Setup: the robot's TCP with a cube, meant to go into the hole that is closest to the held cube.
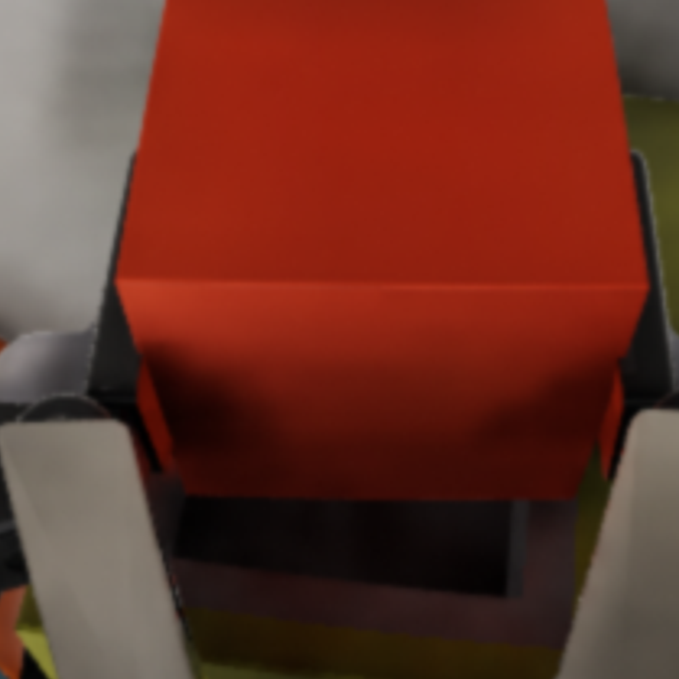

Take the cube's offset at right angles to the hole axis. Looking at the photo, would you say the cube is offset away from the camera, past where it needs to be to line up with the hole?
Yes
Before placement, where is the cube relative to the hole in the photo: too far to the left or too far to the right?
It's too far to the right.
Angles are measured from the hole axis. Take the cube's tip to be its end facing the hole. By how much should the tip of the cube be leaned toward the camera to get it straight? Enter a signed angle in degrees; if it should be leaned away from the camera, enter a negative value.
4°
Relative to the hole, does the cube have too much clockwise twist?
No.
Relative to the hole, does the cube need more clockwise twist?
Yes.
